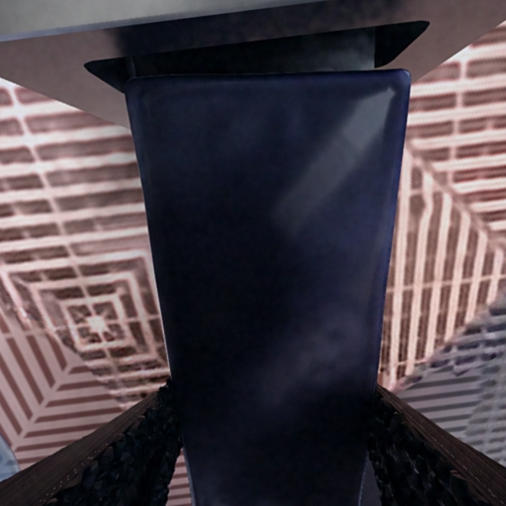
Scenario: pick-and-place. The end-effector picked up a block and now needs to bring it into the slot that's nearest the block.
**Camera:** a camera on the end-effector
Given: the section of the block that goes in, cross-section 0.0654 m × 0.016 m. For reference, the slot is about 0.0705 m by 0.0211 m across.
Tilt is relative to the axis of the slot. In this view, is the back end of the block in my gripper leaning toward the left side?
Yes
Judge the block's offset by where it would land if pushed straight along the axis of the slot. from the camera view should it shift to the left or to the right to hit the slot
to the left
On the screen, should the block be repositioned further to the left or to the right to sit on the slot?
It should be repositioned further to the left.
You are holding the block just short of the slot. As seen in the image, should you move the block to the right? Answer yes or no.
No
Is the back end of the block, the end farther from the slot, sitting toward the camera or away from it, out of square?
Toward the camera
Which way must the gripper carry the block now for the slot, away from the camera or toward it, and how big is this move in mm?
Toward the camera, 3 mm.
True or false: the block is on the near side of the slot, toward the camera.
False
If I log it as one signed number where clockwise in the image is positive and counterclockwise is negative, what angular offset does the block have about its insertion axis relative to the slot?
-1.9°
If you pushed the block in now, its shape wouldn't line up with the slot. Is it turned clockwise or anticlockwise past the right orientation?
It's turned anticlockwise past it.
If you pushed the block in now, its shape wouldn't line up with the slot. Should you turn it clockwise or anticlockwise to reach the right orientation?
Turn it clockwise.
